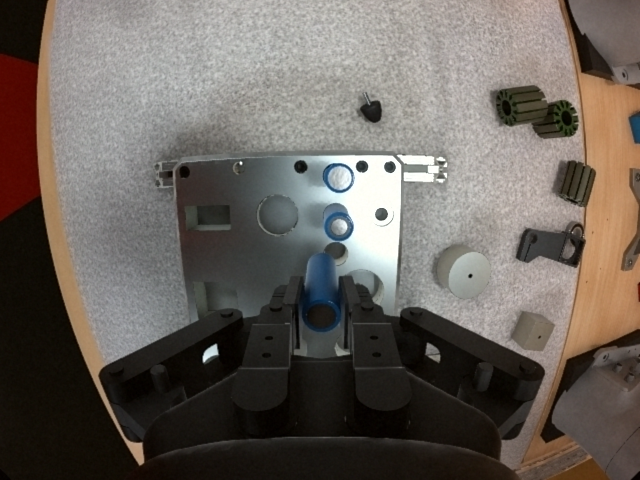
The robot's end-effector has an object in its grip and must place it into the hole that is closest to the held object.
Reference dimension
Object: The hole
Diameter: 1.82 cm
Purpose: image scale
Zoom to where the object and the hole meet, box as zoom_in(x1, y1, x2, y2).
zoom_in(280, 220, 380, 320)
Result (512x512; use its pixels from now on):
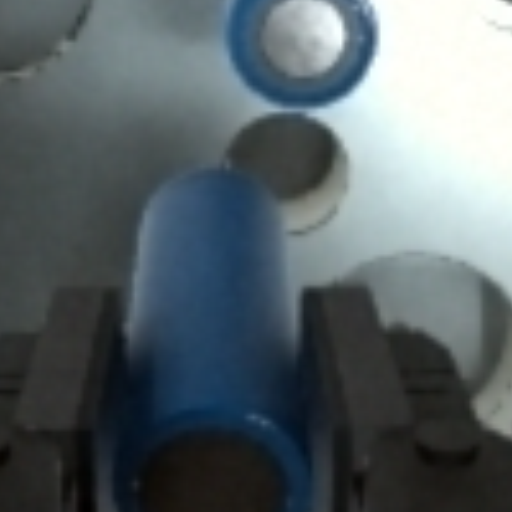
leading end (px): (213, 233)
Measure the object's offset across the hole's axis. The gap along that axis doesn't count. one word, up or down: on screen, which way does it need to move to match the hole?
down
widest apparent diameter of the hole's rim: 123 px
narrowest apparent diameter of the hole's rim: 117 px
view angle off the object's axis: 22°
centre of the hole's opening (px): (286, 174)
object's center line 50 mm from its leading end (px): (212, 422)
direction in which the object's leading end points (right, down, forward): [0.01, -0.29, 0.96]
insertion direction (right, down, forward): [0.00, -0.22, 0.98]
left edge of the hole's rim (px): (223, 174)
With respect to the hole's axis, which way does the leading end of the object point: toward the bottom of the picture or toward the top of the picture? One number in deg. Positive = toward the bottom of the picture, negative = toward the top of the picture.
-4
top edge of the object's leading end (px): (213, 164)
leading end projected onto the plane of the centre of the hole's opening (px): (211, 152)
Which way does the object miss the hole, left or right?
left
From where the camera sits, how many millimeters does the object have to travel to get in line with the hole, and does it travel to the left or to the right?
11.2 mm, to the right
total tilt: 4°
